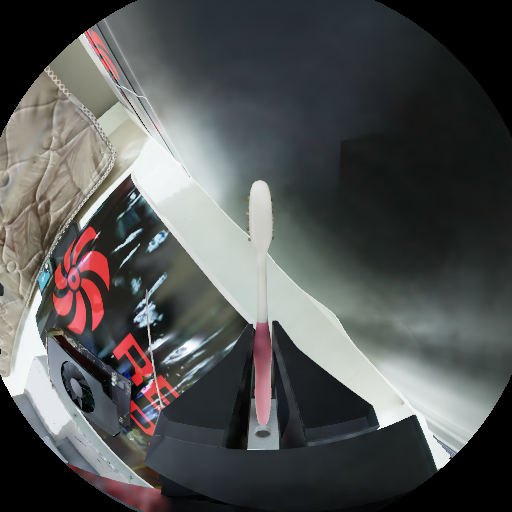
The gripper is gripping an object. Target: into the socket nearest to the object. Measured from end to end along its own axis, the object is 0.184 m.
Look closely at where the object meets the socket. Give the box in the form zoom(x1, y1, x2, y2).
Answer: zoom(210, 380, 310, 480)
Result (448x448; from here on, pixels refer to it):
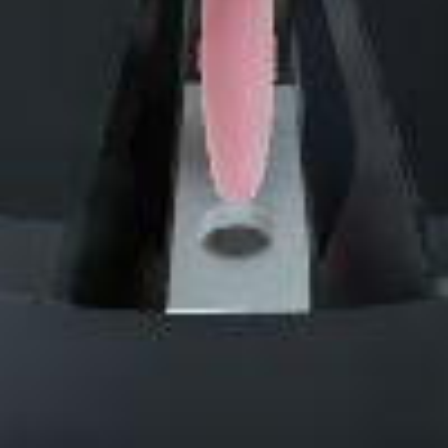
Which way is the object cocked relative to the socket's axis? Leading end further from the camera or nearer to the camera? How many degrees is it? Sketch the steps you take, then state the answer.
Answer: If it were straight, the object would be seen about 27° from end-on
It's seen about 30° from end-on
Its tail end leans 30 - 27 = 3° further from the camera, so its leading end points nearer to the camera
Answer: Nearer, 3°
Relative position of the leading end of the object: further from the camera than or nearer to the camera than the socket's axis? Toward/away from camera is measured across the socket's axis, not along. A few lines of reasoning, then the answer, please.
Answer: Leading end at [237, 198], socket at [236, 230]
Gap along the axis ≈ 1.4 mm
Pushed straight in, it lands at [237, 201]
Its miss has a component of 29.0 px further from the camera
Scale that way ≈ 4.14 px/mm
Offset = 29.0 / 4.14 = 7.0 mm
Answer: Further
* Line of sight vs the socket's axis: 25°
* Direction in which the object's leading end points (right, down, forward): [0.02, 0.98, 0.18]
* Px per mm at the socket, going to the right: 5.3
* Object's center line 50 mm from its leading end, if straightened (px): [236, 62]
